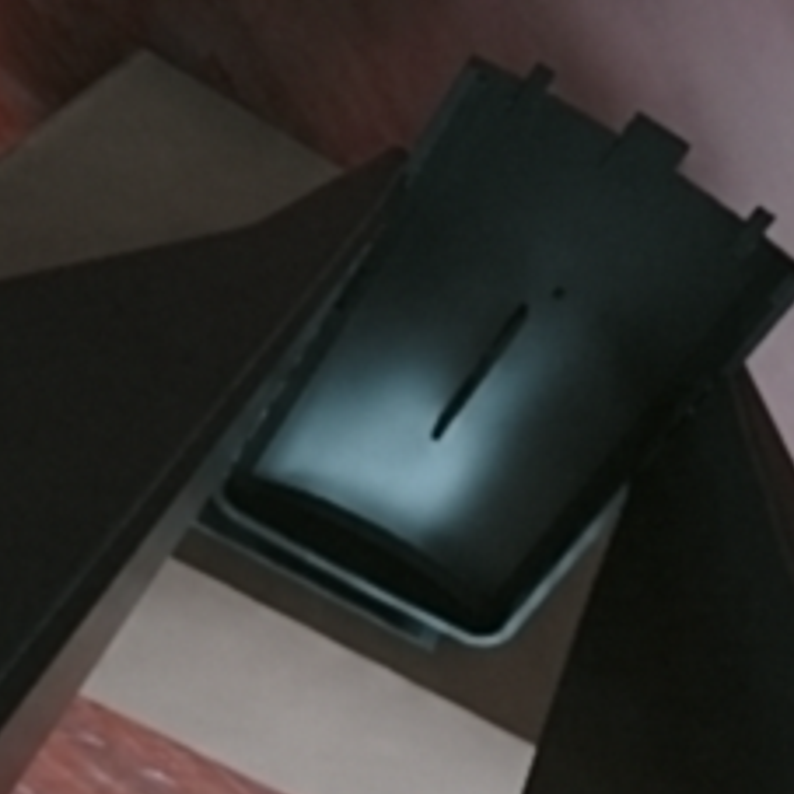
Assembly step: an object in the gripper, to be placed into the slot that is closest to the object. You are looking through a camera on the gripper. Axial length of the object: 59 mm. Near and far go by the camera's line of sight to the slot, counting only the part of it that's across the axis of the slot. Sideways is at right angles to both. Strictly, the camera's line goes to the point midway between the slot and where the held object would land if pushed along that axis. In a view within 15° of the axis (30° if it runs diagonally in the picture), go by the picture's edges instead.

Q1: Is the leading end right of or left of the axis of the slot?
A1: Right
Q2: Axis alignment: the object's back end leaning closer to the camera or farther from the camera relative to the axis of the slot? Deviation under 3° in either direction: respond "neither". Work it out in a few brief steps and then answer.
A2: Leading end at [357, 558]
50 mm back along its center line: [607, 214]
If it were straight, that would be at [589, 287]
The difference has a component of 82.4 px farther from the camera
At about 6.76 px/mm, that's 82.4 / 6.76 = 12.2 mm
Its back end leans asin(12.2 / 50) = 14° that way, so its leading end points closer to the camera
Answer: Farther
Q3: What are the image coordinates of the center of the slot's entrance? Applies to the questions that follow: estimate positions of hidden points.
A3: [284, 518]
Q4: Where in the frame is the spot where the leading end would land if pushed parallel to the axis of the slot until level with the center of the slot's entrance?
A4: [345, 571]
